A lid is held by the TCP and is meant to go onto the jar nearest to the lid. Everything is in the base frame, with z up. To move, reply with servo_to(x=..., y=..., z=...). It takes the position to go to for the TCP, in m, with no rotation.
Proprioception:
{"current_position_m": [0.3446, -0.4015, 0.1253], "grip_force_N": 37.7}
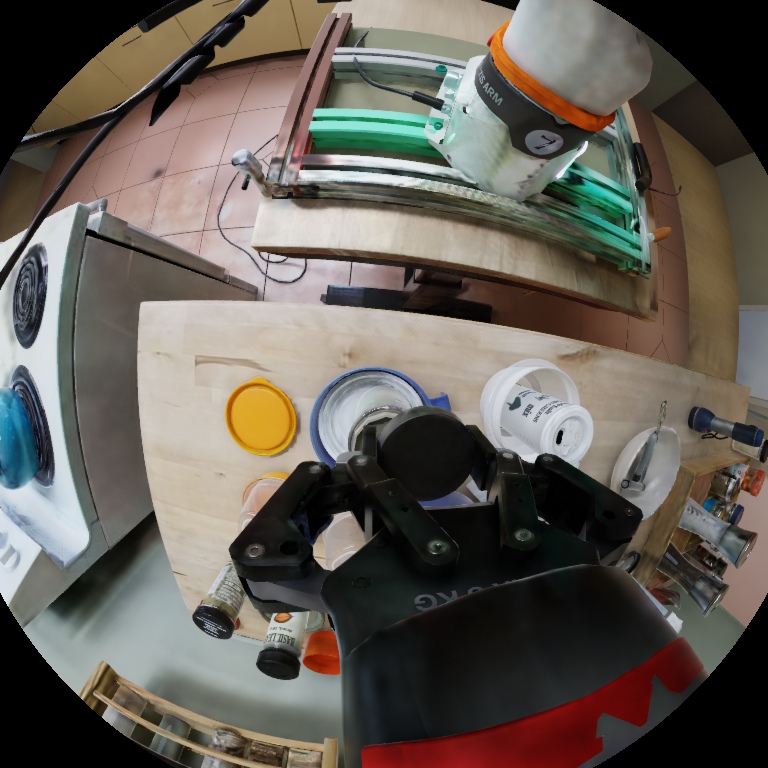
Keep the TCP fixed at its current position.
servo_to(x=0.3446, y=-0.4015, z=0.1253)
